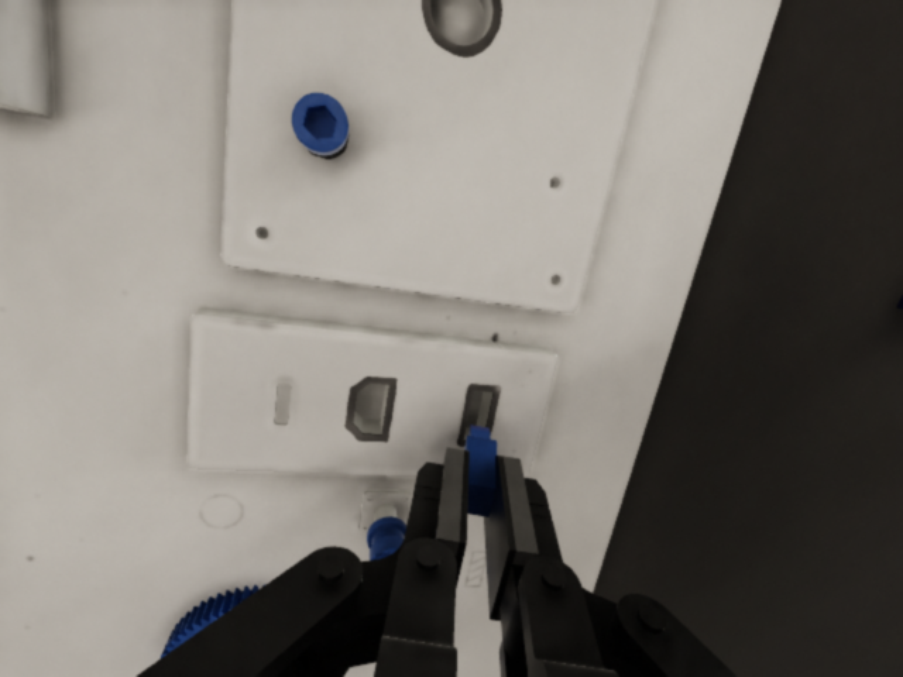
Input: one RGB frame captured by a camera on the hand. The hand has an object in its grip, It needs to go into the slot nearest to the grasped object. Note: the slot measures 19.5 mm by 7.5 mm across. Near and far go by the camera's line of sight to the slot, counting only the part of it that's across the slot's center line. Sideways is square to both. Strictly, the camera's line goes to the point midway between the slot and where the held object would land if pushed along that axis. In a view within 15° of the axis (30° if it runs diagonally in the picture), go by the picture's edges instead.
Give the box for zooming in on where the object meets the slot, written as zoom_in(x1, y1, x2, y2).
zoom_in(380, 370, 580, 570)
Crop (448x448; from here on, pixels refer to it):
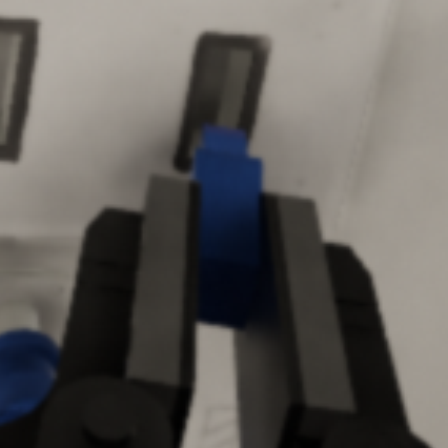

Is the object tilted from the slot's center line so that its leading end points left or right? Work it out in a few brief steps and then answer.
Leading end at (213, 181)
20 mm back along its center line: (217, 262)
If it were straight, that would be at (251, 260)
The difference has a component of 31.3 px left
At about 7.61 px/mm, that's 31.3 / 7.61 = 4.1 mm
Its tail end leans asin(4.1 / 20) = 12° that way, so its leading end points right
So: Right

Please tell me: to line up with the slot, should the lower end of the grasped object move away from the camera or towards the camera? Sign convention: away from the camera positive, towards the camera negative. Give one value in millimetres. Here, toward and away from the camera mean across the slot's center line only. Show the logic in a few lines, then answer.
Leading end at (213, 181), slot at (221, 105)
Gap along the axis ≈ 7.4 mm
Pushed straight in, it lands at (201, 157)
Its miss has a component of 35.3 px away from the camera
Scale that way ≈ 5.52 px/mm
Offset = 35.3 / 5.52 = 6.4 mm
So: -6.4

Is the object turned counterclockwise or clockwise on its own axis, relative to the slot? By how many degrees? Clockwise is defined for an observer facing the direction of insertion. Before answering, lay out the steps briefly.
Across its leading end, its midline runs from (192, 178) to (234, 185)
Matched to the slot, that would run from (192, 177) to (234, 185)
So it's rolled about 1° counterclockwise
So: 1° counterclockwise

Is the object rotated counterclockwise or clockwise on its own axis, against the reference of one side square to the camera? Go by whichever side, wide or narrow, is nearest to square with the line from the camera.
Clockwise
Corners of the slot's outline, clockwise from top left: (210, 46), (257, 50), (232, 162), (187, 160)
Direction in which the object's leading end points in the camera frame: [0.02, -0.30, 0.96]
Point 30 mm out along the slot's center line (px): (283, 212)
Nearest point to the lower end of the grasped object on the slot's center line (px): (234, 128)
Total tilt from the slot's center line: 13°
